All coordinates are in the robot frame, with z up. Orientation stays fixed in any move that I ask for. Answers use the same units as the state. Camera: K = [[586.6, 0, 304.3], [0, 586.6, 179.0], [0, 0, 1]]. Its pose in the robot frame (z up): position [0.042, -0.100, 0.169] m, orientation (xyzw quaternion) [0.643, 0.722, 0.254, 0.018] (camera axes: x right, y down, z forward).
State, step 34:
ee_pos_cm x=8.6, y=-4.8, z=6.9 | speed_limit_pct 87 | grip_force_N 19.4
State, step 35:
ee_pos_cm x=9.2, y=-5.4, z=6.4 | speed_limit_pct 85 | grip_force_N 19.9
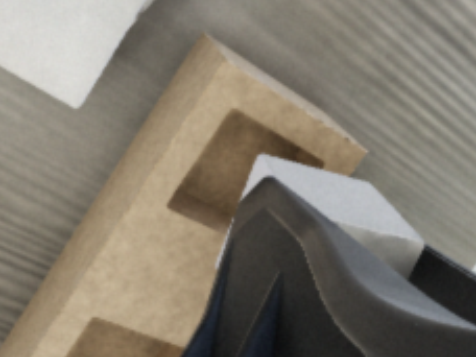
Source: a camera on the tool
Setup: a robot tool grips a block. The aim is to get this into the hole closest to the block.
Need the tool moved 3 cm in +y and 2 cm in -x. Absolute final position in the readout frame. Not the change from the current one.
x=7.2, y=-2.4, z=6.4
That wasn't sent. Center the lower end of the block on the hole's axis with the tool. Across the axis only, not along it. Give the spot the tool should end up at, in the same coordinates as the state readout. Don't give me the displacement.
x=9.0, y=-6.1, z=6.4
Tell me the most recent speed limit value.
85%
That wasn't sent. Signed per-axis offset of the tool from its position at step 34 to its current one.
x=0.6, y=-0.6, z=-0.5
